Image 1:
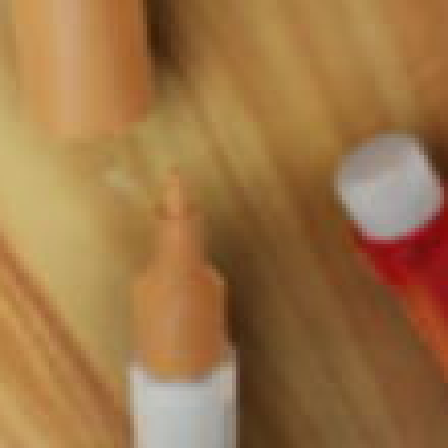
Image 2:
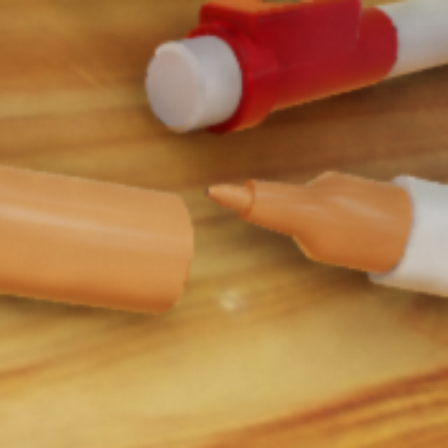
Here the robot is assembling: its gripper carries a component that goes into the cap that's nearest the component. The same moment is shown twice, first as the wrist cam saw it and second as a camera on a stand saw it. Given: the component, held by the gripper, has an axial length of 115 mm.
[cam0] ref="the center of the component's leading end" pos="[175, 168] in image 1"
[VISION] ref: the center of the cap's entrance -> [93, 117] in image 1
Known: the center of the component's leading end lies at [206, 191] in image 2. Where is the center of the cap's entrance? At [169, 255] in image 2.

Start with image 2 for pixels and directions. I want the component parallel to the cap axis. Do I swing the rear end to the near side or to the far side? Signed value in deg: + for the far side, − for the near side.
3.3
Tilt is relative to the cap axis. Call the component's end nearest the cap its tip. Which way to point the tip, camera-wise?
Toward the camera.
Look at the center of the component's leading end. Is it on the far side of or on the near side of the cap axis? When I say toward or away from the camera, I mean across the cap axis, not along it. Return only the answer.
Far side
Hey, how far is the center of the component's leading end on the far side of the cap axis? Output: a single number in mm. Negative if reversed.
4.4
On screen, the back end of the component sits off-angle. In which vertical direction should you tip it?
Up
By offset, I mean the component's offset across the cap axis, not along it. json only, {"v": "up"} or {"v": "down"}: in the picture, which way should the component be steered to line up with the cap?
{"v": "down"}
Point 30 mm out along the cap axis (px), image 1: [129, 345]
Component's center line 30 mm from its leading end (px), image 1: [183, 392]
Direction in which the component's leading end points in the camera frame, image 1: [0.01, -0.74, -0.68]
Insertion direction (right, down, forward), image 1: [-0.06, -0.73, -0.69]
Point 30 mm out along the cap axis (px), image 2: [393, 288]
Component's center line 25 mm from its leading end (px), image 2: [393, 231]
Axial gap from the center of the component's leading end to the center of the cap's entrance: 5.5 mm
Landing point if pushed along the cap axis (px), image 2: [163, 184]
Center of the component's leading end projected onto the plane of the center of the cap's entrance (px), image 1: [169, 120]
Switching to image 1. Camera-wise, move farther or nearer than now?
Farther
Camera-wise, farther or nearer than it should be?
Nearer
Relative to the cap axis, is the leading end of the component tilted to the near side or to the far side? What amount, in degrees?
Far side, 0.4°
